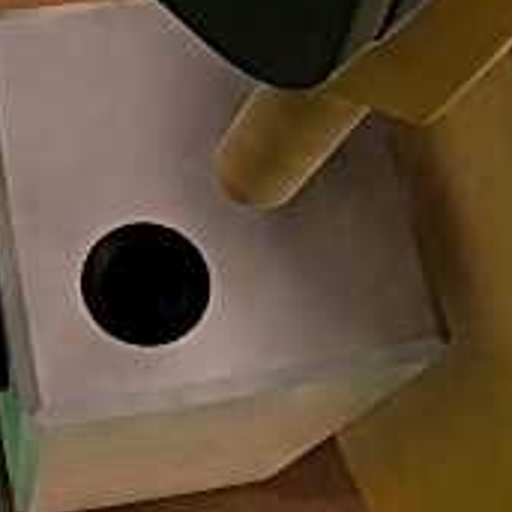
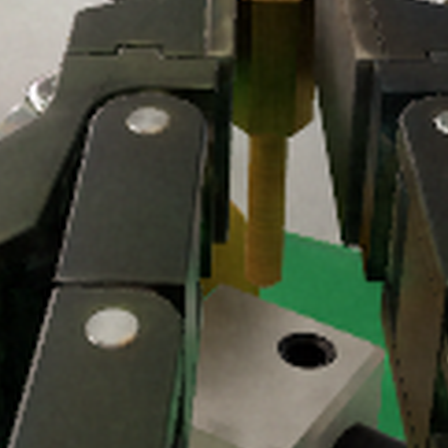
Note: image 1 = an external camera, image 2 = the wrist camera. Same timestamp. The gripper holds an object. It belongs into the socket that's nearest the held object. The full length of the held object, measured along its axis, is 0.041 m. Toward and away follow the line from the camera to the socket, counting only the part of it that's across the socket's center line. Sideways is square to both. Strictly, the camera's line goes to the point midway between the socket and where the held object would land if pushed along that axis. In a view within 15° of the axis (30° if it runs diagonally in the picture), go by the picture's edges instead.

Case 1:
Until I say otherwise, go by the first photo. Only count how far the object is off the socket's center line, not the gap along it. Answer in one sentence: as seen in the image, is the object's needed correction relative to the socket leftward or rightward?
Its needed correction is leftward.
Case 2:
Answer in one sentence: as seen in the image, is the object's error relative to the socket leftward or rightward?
Its error is rightward.
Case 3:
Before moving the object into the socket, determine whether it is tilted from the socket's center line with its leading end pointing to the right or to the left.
left
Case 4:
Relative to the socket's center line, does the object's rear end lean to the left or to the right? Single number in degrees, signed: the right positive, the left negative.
4.1
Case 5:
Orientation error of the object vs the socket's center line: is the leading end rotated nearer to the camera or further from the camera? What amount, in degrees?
0.4° further
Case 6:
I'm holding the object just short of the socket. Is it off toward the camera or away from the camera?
It's off away from the camera.
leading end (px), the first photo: (255, 170)
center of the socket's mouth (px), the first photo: (146, 284)
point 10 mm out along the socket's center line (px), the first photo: (164, 237)
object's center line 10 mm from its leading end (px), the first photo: (302, 109)
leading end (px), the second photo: (263, 281)
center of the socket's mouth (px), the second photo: (306, 350)
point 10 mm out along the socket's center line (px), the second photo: (311, 287)
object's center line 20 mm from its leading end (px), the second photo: (268, 142)
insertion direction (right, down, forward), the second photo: [-0.05, 0.94, 0.33]
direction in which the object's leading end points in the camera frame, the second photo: [-0.02, 0.96, 0.26]
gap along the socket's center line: 10.3 mm
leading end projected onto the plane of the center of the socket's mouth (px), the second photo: (259, 346)
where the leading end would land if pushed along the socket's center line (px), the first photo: (227, 225)
